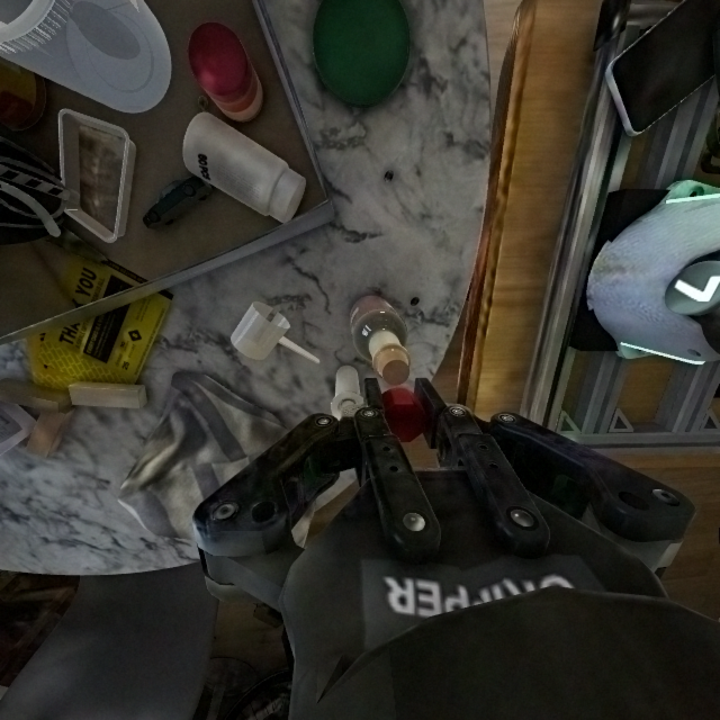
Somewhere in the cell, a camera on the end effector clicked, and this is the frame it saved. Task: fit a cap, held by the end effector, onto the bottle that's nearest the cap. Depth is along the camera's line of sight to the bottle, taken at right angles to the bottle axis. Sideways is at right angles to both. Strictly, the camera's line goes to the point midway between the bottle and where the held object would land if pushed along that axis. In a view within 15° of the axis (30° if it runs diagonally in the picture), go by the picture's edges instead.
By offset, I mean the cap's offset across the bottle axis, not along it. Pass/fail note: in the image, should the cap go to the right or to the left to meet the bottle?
To the right
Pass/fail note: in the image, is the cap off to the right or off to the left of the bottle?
Off to the left
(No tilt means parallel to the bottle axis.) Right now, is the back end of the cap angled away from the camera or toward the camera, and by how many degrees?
Away from the camera, 4.7 degrees
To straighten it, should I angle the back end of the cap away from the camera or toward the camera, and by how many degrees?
Toward the camera, 4.7 degrees
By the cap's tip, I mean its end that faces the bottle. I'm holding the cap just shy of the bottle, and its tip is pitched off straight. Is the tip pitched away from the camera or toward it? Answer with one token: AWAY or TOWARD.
TOWARD
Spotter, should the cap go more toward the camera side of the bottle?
Yes
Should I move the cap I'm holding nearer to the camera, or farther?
I should move it nearer.
